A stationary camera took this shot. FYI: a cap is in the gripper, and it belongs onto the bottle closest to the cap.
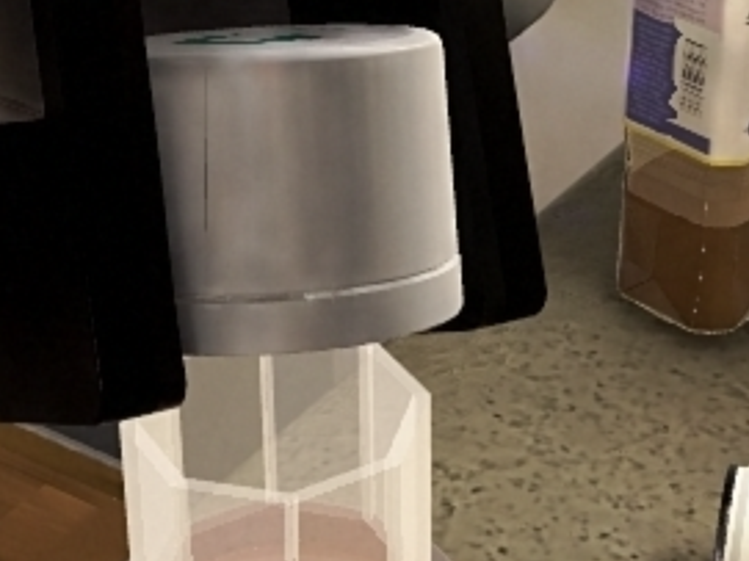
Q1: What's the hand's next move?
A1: Tilt the cap's top 22 degrees toward the viewer, pivoting on its bottom. Then push it straight on.
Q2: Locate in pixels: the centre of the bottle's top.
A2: (275, 407)
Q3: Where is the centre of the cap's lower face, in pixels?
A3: (271, 315)
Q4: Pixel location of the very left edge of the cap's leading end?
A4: (78, 328)
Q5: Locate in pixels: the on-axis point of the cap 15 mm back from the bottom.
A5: (261, 136)
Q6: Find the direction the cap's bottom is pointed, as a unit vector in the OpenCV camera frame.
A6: [0.05, 0.99, 0.10]
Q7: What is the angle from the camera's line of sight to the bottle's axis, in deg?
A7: 54
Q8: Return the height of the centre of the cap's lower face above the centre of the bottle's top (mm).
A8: 9.4
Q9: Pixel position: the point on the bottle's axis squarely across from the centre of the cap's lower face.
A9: (272, 314)
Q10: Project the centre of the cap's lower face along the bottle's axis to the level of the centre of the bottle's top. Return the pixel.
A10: (274, 409)
